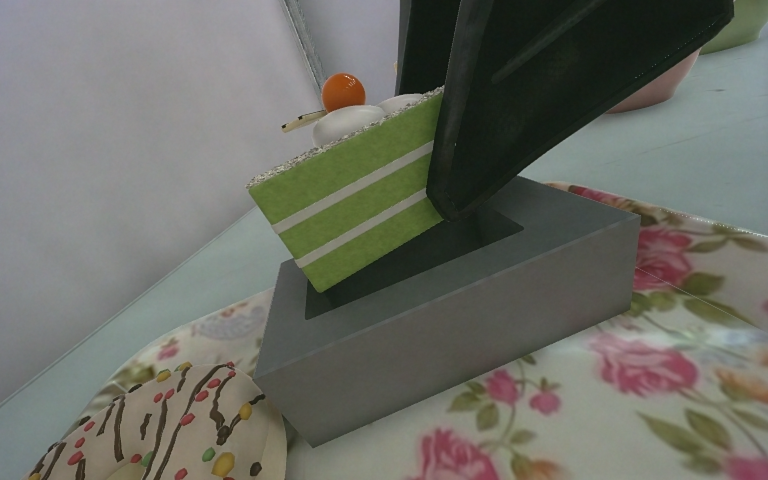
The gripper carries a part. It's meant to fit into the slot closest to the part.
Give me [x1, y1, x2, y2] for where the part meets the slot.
[150, 0, 580, 430]
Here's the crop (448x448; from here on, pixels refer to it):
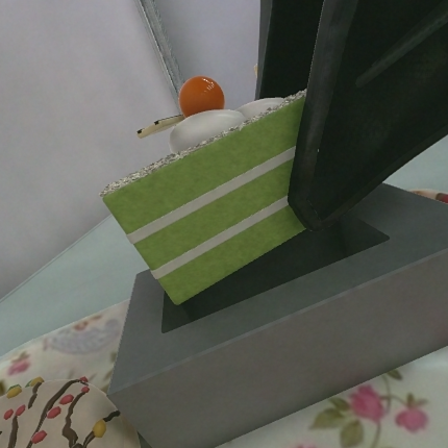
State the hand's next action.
Swing the part's tail end 5° to the right and 4° nearer to the camera, pivoting on its bottom. Twist it 10° clockwise, as seen from its tail end. Shift the part 1.3 mm to the left and 5.1 mm nearer to the camera. Then guide it straight in.
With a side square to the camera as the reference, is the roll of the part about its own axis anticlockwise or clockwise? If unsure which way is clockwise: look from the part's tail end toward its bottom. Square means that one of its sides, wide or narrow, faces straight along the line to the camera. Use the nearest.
Anticlockwise
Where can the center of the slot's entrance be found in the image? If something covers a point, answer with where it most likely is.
(263, 259)
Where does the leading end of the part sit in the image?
(259, 234)
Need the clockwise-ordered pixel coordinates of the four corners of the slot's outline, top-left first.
(164, 275), (336, 205), (393, 238), (161, 334)
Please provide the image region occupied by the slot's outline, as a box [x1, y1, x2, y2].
[161, 205, 393, 334]
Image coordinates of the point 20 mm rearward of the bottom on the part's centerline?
(232, 175)
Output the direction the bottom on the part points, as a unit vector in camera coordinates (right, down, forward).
[0.40, 0.83, 0.40]
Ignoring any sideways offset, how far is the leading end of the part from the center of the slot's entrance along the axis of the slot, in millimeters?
6.0 mm
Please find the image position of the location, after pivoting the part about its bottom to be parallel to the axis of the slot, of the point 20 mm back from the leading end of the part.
(238, 174)
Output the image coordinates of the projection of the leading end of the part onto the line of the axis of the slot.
(257, 243)
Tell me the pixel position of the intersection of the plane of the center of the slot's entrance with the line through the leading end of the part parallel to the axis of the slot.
(264, 250)
